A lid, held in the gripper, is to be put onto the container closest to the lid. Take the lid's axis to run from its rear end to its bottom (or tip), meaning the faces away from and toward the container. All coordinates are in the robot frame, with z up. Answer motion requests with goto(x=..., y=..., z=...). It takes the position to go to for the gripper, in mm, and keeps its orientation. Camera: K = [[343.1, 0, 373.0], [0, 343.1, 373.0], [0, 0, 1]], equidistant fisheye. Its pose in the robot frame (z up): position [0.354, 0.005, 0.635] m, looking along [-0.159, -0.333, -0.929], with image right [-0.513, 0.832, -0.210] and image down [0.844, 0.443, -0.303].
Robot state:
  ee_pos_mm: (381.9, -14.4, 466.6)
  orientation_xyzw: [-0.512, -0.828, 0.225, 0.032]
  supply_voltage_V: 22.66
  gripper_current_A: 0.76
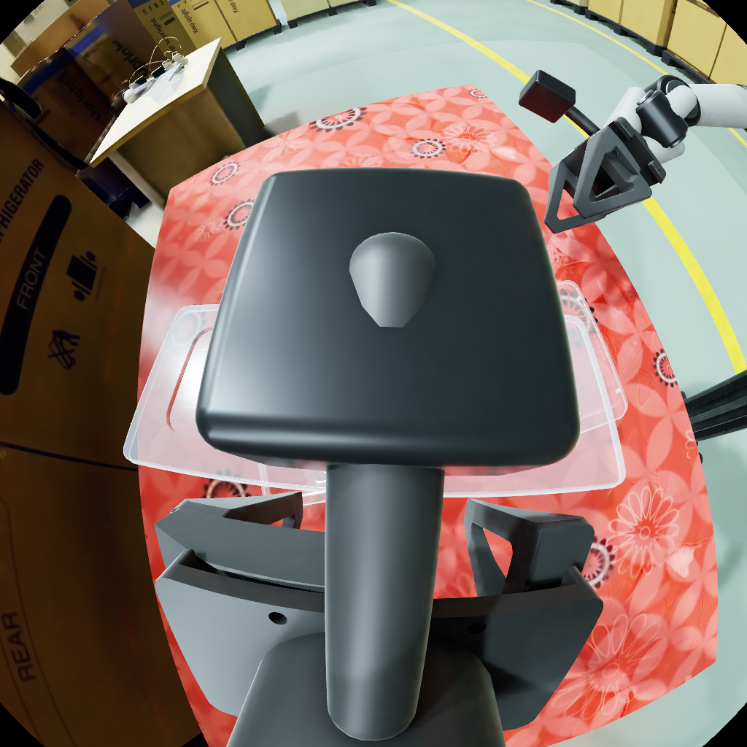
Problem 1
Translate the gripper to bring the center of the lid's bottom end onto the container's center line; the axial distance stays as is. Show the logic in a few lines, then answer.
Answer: Now at (381.9, -14.4, 466.6)
Move by (-25.6, 20.9, 0.0)
x: 381.9 - 25.6 = 356.3
y: -14.4 + 20.9 = 6.5
z: 466.6 + 0.0 = 466.6
Final answer: goto(x=356.3, y=6.5, z=466.6)
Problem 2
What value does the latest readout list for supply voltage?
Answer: 22.66 V
